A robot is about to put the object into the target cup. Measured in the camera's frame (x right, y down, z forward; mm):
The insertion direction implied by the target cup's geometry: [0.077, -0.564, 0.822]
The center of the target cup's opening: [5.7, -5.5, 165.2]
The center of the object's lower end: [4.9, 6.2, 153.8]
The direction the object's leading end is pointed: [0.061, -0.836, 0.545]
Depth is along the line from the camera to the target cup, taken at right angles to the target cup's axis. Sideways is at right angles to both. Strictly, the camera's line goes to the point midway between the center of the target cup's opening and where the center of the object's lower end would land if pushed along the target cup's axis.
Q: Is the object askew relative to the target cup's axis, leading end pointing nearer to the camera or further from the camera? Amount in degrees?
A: nearer, 22 degrees
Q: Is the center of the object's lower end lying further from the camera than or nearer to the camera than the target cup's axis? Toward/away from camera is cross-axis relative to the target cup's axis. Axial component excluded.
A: further
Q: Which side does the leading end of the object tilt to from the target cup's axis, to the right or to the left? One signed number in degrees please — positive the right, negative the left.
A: -2
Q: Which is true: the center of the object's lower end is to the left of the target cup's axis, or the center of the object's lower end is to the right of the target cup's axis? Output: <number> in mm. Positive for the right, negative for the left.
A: 0.5
